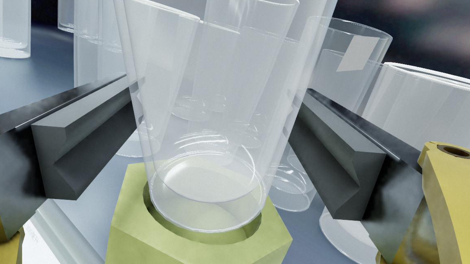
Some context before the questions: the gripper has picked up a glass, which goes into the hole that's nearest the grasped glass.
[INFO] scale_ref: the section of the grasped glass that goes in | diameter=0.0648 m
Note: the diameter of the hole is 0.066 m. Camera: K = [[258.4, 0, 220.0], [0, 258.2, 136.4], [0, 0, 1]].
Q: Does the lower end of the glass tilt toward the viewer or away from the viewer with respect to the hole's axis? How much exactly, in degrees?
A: 12° away

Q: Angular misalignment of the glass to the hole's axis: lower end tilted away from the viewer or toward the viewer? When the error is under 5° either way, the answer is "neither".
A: Away

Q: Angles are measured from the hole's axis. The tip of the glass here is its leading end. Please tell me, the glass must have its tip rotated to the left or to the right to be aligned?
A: To the left.

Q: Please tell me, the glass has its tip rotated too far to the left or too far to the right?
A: Too far to the right.

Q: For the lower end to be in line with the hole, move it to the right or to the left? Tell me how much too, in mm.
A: 0.6 mm left
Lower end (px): x=208, y=186
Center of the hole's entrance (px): x=204, y=198
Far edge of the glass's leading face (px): x=217, y=153
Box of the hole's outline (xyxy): [142, 166, 261, 245]
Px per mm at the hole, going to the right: 1.8
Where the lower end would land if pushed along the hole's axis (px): x=205, y=198
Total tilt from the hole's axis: 15°
